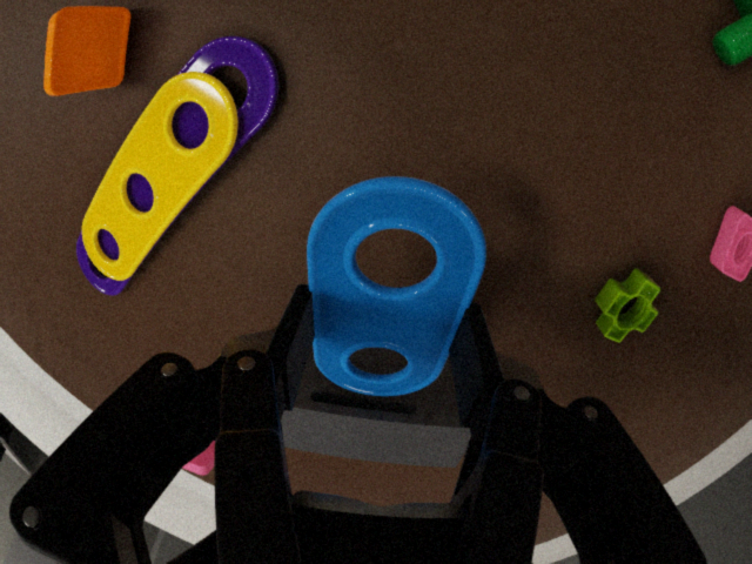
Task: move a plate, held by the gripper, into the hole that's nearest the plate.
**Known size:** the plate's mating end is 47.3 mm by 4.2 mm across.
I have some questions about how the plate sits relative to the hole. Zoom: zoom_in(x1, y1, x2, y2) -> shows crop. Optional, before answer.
zoom_in(170, 110, 530, 470)
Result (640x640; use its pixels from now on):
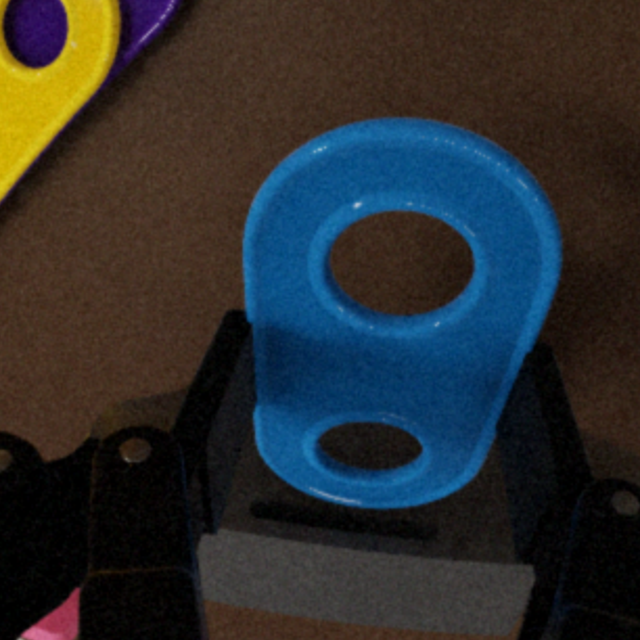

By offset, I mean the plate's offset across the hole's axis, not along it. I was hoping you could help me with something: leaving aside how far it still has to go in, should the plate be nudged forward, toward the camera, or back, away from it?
forward

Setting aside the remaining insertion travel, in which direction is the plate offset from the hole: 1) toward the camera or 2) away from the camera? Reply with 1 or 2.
2

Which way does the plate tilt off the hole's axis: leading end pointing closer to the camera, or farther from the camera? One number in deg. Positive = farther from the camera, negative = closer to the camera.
+11

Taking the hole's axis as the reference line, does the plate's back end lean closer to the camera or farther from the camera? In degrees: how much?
Closer, 11 deg

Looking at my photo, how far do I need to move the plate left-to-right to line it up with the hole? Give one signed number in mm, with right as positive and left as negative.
-3.4 mm

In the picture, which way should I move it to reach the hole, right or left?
left

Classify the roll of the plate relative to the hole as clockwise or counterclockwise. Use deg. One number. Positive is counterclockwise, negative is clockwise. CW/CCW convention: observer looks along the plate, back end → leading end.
+1
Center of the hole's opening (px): [344, 521]
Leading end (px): [361, 502]
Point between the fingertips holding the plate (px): [384, 355]
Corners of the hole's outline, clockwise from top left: [253, 498], [438, 523], [438, 542], [248, 516]
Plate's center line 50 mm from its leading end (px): [382, 379]
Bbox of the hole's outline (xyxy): [248, 498, 438, 542]
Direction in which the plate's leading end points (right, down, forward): [-0.09, 0.73, 0.68]
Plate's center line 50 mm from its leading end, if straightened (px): [389, 347]
